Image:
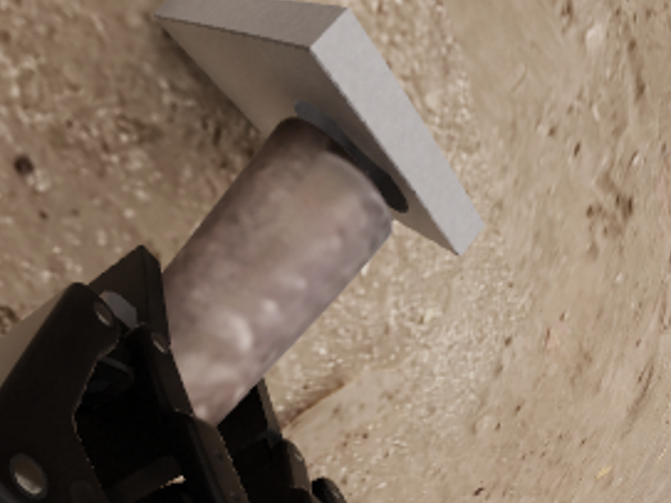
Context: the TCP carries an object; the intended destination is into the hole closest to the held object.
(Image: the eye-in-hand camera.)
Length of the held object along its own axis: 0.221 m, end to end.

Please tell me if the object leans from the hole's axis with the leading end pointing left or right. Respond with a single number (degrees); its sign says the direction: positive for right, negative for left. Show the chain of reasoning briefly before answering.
Leading end at (336, 179)
50 mm back along its center line: (237, 298)
If it were straight, that would be at (235, 297)
The difference has a component of 2.1 px right
At about 3.23 px/mm, that's 2.1 / 3.23 = 0.7 mm
Its tail end leans asin(0.7 / 50) = 1° that way, so its leading end points left
Answer: -1
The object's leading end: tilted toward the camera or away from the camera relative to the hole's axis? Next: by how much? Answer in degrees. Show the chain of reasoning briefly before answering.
If it were straight, the object would be seen about 80° from end-on
It's seen about 68° from end-on
Its tail end leans 80 - 68 = 12° toward the camera, so its leading end points away from the camera
Answer: Away, 12 degrees
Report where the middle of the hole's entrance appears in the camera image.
(351, 158)
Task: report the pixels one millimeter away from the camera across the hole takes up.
0.7
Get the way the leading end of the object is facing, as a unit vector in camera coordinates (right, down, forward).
[0.61, -0.73, 0.31]
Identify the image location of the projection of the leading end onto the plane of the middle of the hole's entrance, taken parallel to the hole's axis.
(354, 158)
